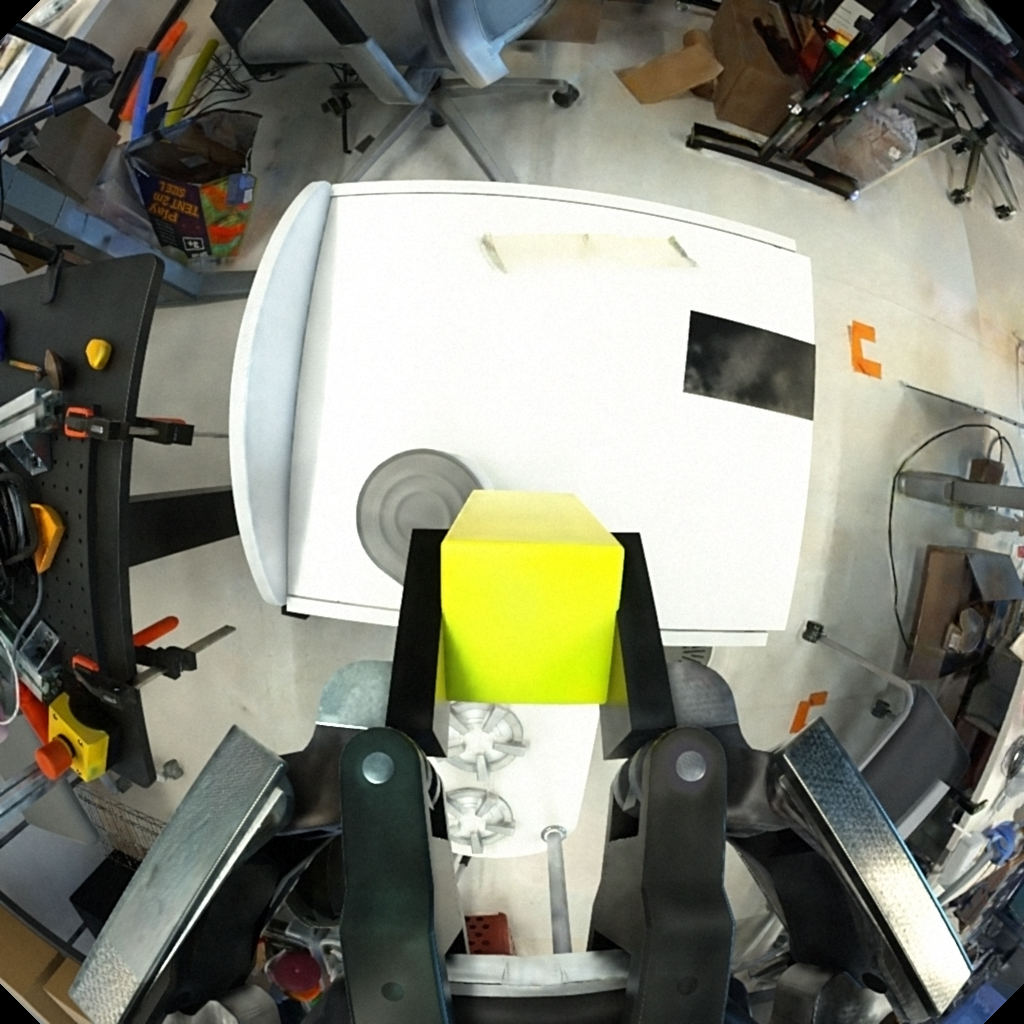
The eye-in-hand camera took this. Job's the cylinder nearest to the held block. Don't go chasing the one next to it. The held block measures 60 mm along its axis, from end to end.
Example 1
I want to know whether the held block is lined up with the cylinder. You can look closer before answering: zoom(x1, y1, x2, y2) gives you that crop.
zoom(260, 240, 770, 750)
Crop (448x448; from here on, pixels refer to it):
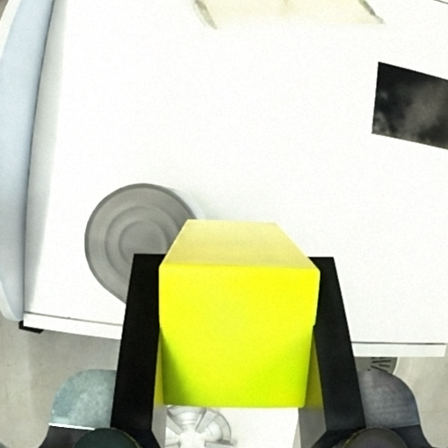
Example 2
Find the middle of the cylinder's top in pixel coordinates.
(140, 247)
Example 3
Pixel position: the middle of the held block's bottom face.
(230, 265)
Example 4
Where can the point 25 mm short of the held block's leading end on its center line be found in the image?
(232, 288)
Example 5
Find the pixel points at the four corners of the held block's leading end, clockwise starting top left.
(186, 218), (277, 222), (272, 309), (185, 306)
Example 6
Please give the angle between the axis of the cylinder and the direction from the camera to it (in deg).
13
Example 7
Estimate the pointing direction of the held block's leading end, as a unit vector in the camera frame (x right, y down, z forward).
[0.00, -0.18, 0.98]
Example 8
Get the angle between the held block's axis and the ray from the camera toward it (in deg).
14
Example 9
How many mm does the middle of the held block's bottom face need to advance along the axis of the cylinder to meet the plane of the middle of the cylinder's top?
Unclear when looking along the axis: about 2 to 17 mm. A look from the side would settle it.
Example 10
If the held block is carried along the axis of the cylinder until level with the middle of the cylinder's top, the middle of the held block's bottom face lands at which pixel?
(229, 260)
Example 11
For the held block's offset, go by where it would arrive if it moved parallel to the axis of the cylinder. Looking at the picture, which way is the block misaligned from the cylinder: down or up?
Down
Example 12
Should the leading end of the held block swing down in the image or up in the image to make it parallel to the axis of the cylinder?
down
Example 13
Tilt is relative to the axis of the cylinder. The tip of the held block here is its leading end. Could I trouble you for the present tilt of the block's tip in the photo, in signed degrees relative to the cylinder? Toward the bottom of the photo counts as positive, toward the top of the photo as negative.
-5°
